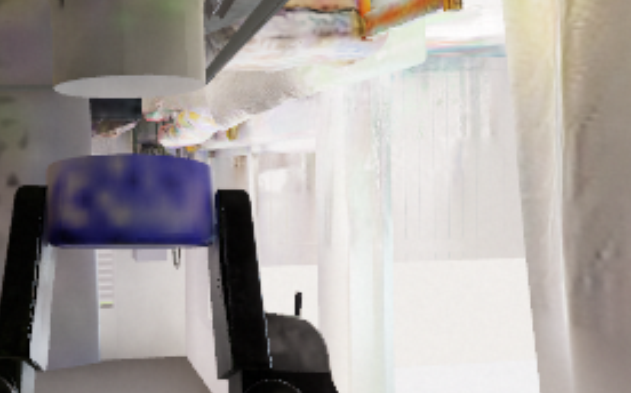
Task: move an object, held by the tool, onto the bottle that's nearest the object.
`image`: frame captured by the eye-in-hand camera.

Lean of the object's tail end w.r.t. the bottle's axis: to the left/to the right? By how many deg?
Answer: 0°
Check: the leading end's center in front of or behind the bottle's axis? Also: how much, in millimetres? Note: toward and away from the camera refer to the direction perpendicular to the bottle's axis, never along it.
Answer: Can't tell exactly from this view: probably between 4.0 mm in front and 12.0 mm behind. I'd look again from closer, or from another side.
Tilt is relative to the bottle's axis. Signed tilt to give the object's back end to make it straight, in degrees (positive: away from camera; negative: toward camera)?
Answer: +10°
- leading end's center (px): [129, 169]
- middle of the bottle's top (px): [128, 88]
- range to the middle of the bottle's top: 12.4 cm
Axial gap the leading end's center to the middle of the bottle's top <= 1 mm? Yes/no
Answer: no
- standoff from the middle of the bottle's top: 18.7 mm
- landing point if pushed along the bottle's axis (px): [128, 89]
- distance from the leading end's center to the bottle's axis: 0.1 mm
